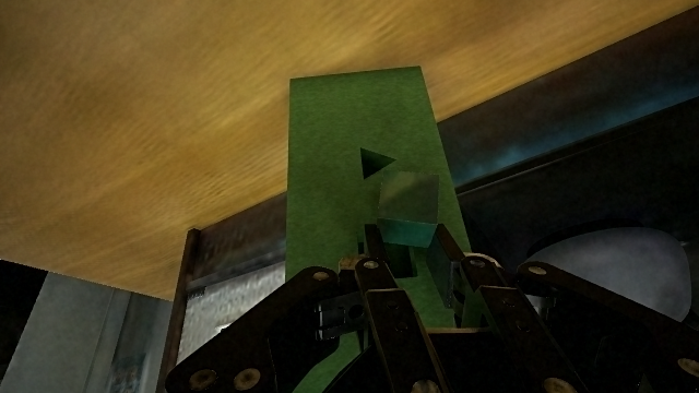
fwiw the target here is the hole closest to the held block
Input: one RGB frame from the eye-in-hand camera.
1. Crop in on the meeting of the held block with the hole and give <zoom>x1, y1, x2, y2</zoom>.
<zoom>320, 140, 480, 300</zoom>
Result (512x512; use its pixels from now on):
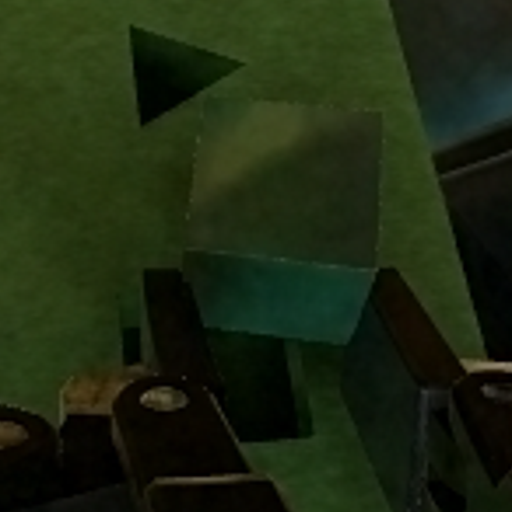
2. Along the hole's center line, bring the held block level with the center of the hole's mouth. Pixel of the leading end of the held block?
[267, 292]
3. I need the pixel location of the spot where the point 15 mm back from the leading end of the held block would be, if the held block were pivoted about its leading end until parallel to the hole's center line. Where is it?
[278, 212]
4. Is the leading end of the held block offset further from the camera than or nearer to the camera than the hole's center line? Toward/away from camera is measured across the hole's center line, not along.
further
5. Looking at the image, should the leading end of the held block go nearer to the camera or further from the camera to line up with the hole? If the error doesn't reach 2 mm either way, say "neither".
nearer
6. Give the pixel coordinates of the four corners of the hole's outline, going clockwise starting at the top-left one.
[116, 290], [285, 274], [315, 436], [132, 453]
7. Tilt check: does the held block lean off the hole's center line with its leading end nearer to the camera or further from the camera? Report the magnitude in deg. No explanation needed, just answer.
1 degree further
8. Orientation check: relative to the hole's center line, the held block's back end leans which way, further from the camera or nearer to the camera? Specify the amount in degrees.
1 degree nearer
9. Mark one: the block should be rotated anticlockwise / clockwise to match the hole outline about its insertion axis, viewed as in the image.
anticlockwise
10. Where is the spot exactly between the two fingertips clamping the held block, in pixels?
[262, 328]
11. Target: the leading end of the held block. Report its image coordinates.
[271, 260]
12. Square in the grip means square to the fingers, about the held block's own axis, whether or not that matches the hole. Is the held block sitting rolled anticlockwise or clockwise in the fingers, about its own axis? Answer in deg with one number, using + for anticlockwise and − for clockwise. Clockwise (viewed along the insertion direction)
-10
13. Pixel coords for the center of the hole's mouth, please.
[211, 360]
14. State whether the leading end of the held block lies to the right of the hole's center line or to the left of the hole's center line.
right
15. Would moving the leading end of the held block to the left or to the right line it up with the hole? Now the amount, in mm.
7.6 mm left
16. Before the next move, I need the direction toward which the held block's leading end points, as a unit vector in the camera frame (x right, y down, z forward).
[0.05, 0.51, 0.86]
